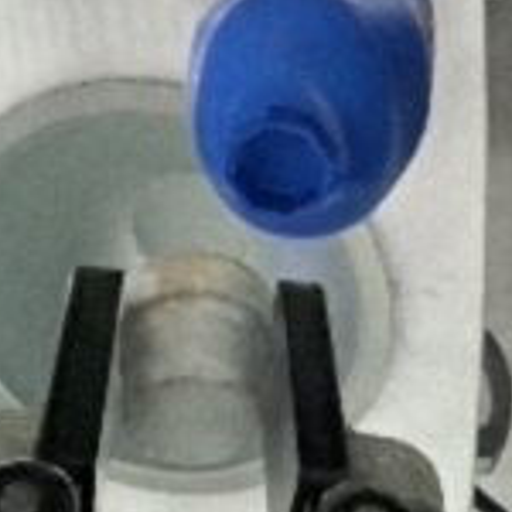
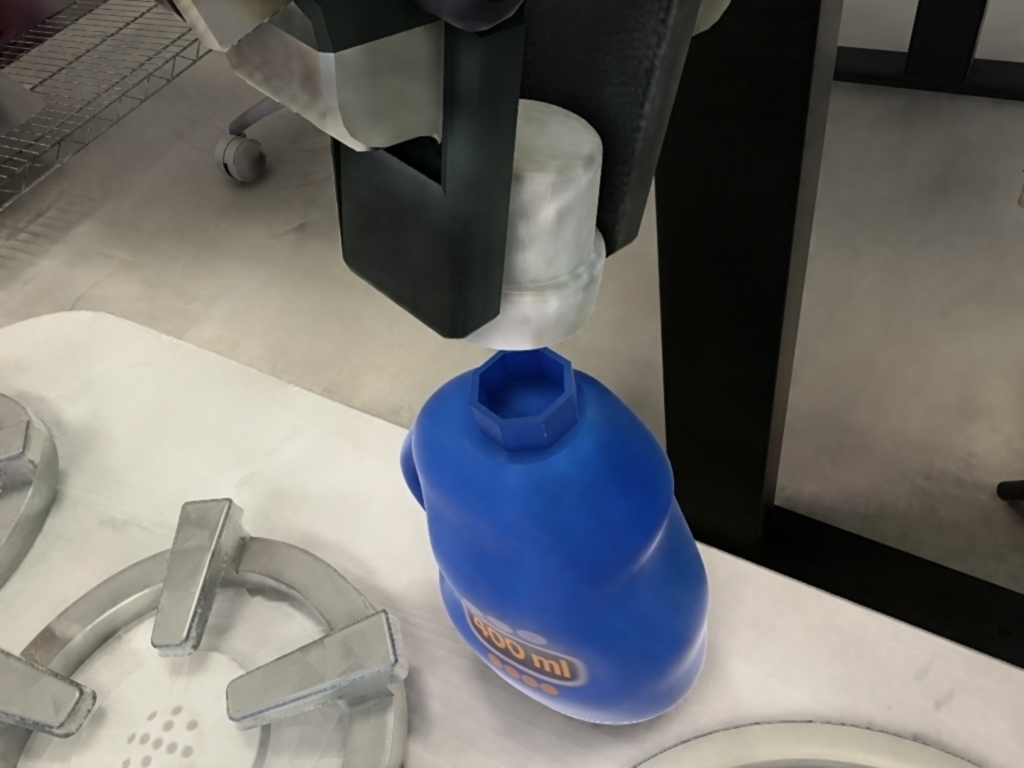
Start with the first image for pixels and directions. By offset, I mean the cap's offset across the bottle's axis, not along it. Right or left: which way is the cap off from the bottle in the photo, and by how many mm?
Left, 4 mm
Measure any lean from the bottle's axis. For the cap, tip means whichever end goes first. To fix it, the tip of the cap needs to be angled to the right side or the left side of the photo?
It needs to be angled to the right side.
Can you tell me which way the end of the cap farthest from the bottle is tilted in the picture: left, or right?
Right
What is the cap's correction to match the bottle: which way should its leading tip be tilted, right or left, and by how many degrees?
Right, 14.2 degrees
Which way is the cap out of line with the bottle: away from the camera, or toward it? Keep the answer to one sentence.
It is out of line away from the camera.
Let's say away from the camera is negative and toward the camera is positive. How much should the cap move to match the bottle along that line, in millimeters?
+12 mm
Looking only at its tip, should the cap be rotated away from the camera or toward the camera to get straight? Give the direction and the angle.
Away from the camera, 4.6°
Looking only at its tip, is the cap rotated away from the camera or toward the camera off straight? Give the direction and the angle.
Toward the camera, 4.6°
